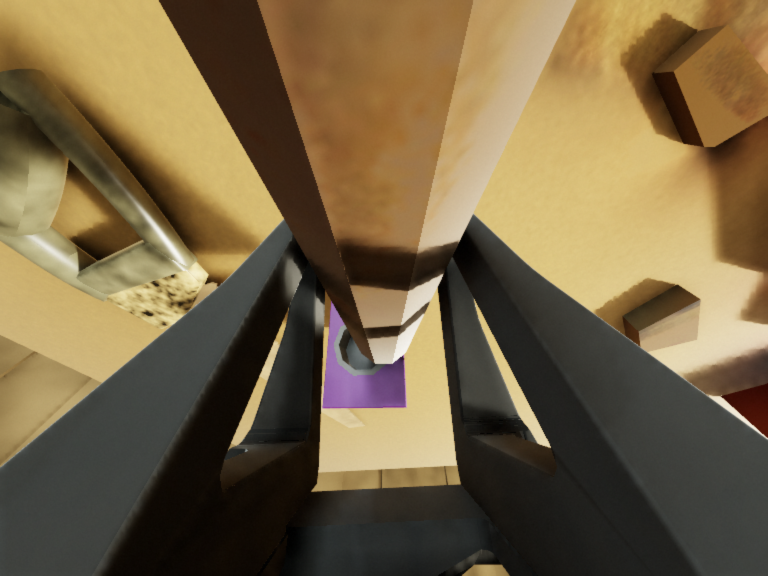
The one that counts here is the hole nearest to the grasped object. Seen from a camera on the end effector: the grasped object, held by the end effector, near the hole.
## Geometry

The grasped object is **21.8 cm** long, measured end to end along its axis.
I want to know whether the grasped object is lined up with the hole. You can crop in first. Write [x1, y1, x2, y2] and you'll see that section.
[290, 210, 490, 410]
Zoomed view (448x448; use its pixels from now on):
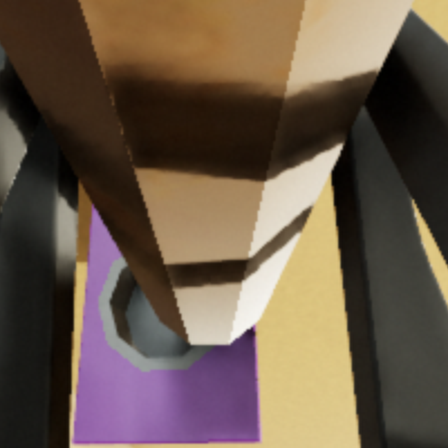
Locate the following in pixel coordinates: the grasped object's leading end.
[209, 286]
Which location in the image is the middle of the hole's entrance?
[164, 300]
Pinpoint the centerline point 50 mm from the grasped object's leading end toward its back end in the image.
[207, 234]
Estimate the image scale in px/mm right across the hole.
3.0
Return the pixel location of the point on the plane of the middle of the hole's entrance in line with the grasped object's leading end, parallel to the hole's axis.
[212, 295]
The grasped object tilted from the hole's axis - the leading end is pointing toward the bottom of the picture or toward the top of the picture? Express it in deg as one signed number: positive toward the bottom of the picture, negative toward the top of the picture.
1
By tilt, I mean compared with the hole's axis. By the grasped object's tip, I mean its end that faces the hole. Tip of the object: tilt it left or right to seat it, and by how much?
Right by 5°
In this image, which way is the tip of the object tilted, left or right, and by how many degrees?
Left, 5 degrees
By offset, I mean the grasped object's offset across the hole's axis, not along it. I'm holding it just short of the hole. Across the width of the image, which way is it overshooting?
To the right.
